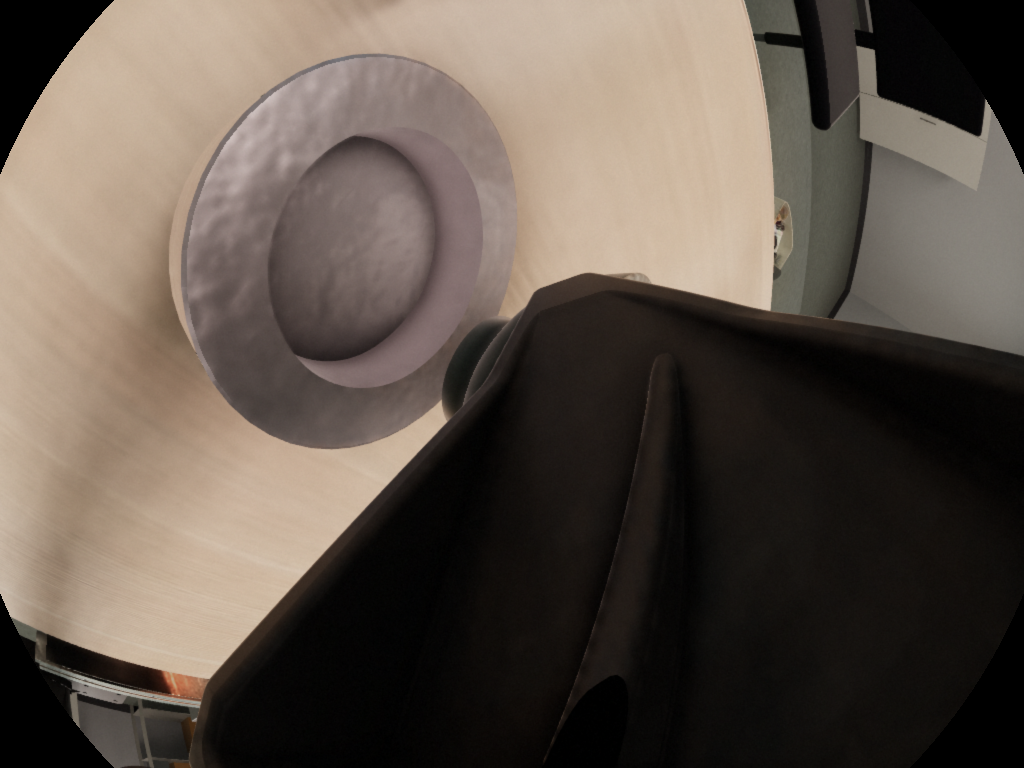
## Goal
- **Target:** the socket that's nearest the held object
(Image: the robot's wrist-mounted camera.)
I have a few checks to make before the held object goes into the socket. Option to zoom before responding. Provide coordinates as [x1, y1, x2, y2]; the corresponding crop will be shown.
[80, 0, 670, 590]
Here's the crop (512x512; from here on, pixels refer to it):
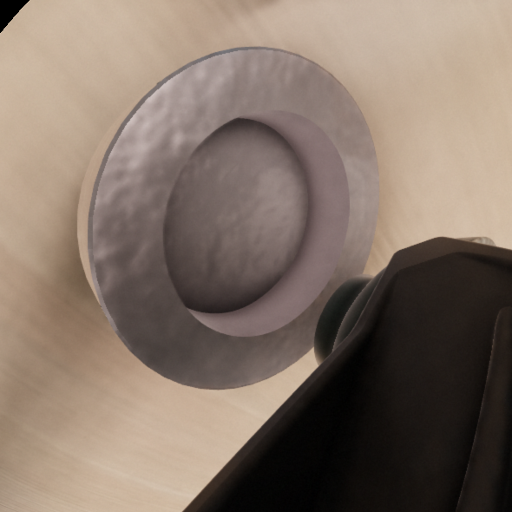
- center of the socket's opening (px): (274,227)
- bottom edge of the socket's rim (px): (235,336)
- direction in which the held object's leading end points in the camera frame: [-0.79, -0.37, 0.48]
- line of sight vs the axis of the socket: 39 degrees
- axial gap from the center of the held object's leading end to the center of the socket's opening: 17.0 mm
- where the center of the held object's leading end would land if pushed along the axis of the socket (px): (314,308)
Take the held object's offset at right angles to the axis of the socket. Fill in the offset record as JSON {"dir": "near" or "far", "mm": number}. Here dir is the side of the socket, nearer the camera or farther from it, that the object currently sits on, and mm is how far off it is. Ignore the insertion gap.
{"dir": "far", "mm": 29.6}
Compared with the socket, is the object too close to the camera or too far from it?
Too far
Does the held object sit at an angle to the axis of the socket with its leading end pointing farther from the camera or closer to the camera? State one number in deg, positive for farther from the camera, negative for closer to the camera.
0
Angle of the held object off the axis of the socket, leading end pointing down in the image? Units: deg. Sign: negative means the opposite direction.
-1
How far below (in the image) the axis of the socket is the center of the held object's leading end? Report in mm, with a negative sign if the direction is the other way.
19.0
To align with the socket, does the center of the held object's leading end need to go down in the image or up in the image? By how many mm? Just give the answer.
up, 19.0 mm
